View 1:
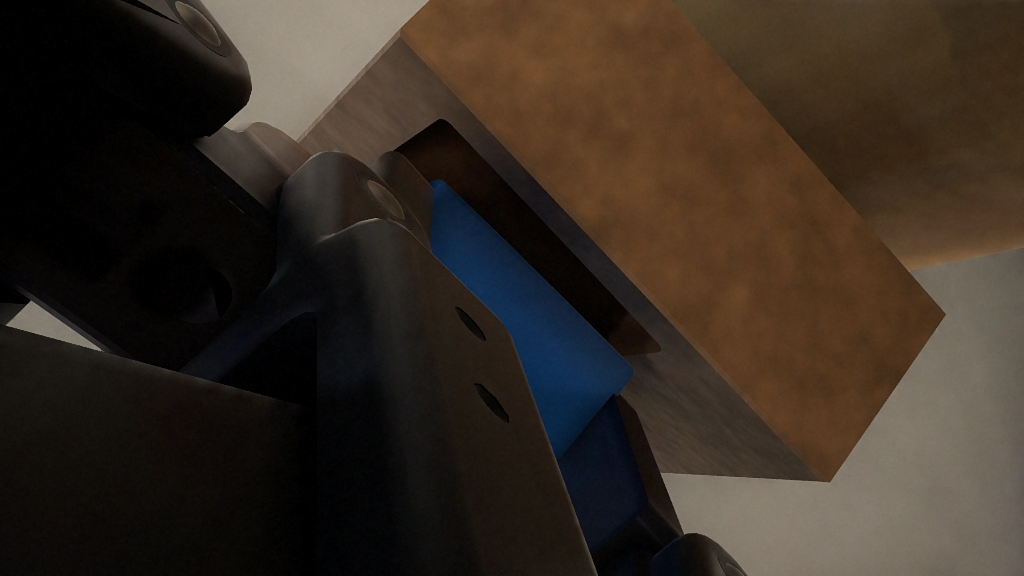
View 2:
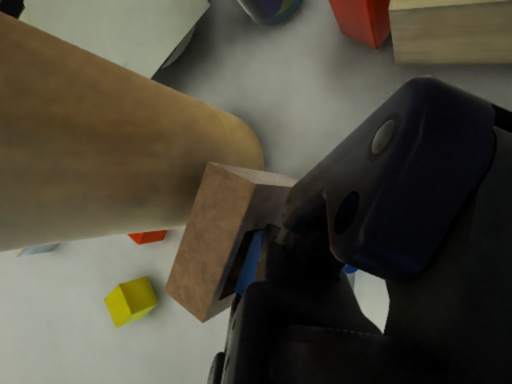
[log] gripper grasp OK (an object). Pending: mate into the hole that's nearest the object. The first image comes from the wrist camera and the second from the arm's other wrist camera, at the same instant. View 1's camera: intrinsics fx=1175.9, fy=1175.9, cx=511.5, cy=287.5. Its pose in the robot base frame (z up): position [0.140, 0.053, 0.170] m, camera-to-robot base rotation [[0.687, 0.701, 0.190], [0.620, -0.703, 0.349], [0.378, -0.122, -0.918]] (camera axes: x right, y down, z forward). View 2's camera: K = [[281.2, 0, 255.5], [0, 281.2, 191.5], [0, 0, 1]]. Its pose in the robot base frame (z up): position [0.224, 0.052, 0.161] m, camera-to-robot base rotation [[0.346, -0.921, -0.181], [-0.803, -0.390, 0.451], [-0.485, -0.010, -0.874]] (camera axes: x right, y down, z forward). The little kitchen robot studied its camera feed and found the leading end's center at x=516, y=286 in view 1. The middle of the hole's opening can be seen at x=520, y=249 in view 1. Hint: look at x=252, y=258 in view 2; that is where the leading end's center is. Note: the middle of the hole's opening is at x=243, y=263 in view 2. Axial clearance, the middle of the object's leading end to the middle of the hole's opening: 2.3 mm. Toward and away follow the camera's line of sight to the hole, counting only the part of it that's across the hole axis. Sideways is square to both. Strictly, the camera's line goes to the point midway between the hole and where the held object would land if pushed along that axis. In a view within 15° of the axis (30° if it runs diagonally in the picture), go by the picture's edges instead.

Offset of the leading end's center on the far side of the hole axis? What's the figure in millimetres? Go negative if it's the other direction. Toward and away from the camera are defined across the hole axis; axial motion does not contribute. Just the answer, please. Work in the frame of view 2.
+2

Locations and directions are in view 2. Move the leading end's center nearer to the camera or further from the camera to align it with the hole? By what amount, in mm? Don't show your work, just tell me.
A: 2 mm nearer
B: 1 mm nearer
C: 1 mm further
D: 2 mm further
A

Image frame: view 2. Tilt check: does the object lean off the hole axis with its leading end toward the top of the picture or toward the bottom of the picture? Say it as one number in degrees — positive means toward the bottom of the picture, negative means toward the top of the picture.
-2

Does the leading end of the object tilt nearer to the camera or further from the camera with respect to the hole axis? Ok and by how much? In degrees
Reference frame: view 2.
3 degrees further

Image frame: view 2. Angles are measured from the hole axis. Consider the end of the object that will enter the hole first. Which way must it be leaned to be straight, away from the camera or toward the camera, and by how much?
Toward the camera, 3°

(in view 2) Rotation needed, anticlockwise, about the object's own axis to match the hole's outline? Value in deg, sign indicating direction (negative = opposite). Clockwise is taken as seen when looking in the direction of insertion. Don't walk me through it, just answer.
-4
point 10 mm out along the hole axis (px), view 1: x=467, y=309
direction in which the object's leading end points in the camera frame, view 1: [0.61, -0.68, 0.41]
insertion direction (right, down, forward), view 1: [0.62, -0.70, 0.35]
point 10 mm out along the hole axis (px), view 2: x=259, y=273
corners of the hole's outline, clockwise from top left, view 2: x=244, y=231, x=266, y=227, x=241, y=289, x=218, y=302
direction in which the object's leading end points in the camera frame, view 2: [-0.77, -0.40, 0.50]
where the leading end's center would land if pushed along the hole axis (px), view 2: x=249, y=255
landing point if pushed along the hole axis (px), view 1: x=527, y=273
